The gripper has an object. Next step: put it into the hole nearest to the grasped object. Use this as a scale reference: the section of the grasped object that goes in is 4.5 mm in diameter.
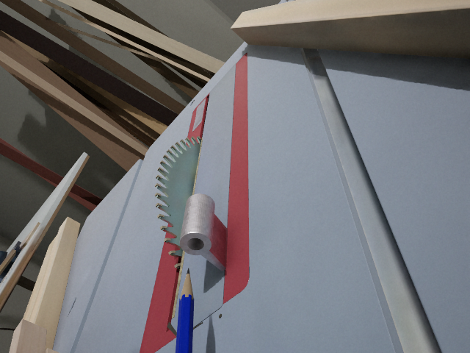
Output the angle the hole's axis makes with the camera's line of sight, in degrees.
46 degrees

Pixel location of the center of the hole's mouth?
(195, 244)

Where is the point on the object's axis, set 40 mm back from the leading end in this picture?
(184, 336)

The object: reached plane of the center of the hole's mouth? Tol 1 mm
No

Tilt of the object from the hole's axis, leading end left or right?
Left

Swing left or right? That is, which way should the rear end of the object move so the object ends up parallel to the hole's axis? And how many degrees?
Left, 3 degrees

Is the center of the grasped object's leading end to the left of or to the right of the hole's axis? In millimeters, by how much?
Left, 1.9 mm

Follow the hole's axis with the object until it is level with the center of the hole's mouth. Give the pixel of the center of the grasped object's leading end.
(191, 243)

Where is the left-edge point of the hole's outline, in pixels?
(187, 243)

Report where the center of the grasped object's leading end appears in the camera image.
(188, 268)
